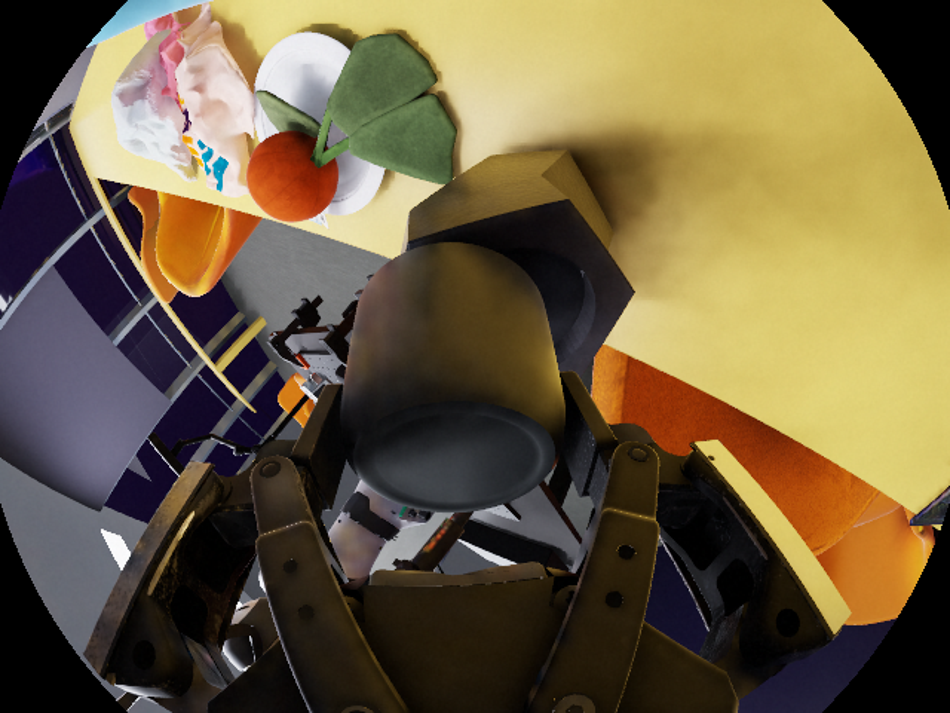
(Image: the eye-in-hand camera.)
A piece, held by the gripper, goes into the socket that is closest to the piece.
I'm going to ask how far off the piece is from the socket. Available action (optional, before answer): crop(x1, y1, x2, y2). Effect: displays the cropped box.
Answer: crop(160, 80, 700, 620)
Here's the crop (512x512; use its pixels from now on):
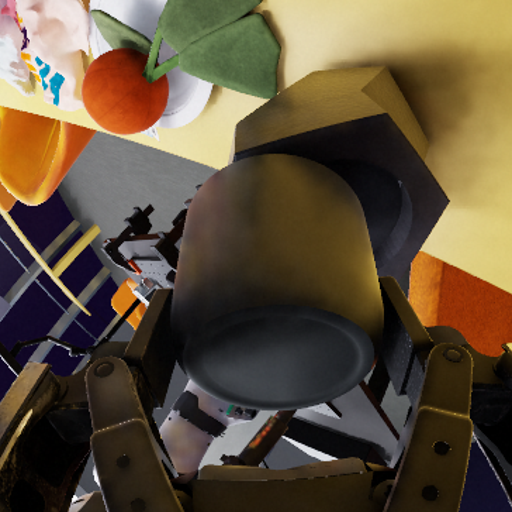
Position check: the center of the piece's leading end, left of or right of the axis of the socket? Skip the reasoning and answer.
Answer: Left
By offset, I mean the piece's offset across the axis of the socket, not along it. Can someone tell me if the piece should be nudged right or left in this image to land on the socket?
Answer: It should be nudged right.
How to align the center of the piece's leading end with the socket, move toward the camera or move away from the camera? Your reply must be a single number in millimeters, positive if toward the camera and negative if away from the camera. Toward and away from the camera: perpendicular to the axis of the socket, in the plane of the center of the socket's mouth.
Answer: -13
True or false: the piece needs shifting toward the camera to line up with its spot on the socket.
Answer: False
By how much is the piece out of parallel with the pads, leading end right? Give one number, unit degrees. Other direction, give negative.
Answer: 0
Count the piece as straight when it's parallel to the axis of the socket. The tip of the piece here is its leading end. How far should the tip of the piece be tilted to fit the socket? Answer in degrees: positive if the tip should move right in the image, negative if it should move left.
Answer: -2°
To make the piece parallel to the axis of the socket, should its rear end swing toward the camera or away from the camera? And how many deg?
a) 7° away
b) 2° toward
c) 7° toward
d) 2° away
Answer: a
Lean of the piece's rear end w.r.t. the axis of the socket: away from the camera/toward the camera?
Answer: Toward
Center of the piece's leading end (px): [275, 238]
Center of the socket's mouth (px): [335, 233]
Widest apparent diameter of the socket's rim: 164 px
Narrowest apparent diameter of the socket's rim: 124 px
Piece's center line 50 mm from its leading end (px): [279, 324]
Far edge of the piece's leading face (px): [296, 301]
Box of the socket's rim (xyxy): [251, 159, 412, 287]
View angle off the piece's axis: 34°
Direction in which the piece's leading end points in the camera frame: [-0.08, -0.62, 0.78]
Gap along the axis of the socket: 8 mm
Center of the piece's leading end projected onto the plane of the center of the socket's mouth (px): [274, 227]
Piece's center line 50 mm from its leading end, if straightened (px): [290, 333]
